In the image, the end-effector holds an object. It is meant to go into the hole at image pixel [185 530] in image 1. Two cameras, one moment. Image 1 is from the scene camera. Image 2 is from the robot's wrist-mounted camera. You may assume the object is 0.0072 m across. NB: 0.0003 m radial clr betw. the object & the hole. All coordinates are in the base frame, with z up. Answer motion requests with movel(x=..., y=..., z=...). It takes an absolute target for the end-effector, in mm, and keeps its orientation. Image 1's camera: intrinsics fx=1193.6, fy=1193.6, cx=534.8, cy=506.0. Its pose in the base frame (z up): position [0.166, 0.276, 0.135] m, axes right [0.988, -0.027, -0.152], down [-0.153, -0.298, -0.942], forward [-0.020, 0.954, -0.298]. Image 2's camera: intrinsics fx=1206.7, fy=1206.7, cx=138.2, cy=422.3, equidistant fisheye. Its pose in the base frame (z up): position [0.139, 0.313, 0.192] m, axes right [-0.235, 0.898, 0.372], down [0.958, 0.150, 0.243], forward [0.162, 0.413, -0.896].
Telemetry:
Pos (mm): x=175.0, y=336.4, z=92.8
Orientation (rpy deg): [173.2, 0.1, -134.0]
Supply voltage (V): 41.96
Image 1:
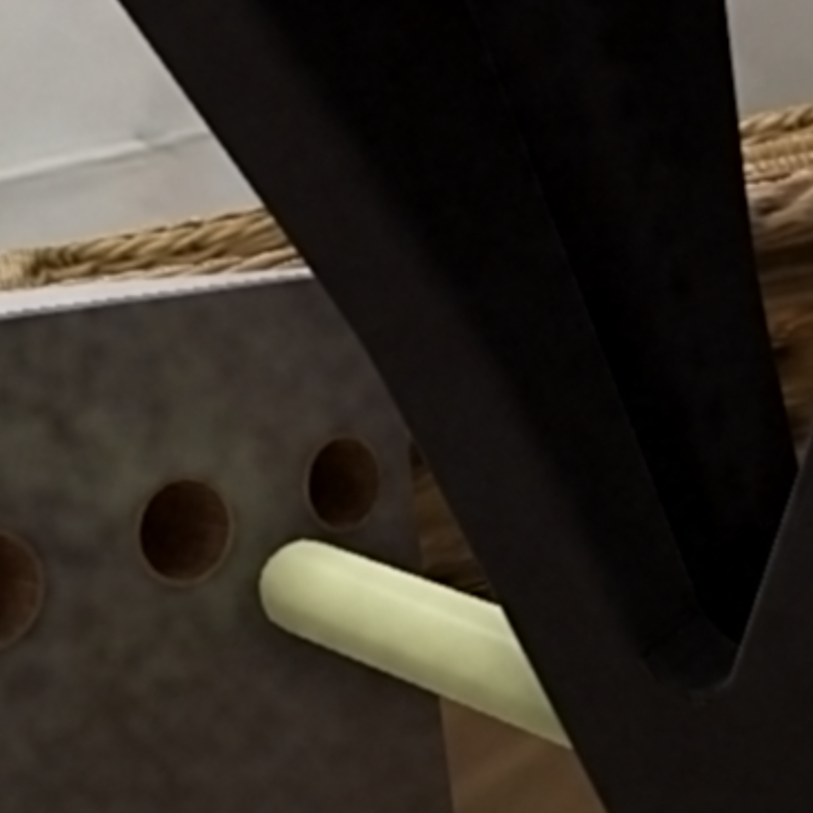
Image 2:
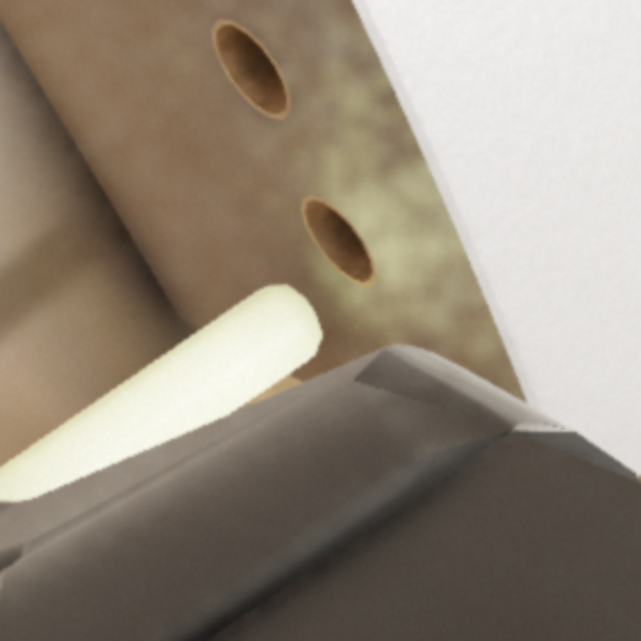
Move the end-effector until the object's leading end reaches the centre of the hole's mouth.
movel(x=168.9, y=333.9, z=98.9)
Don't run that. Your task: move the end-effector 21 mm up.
movel(x=175.0, y=336.4, z=113.8)
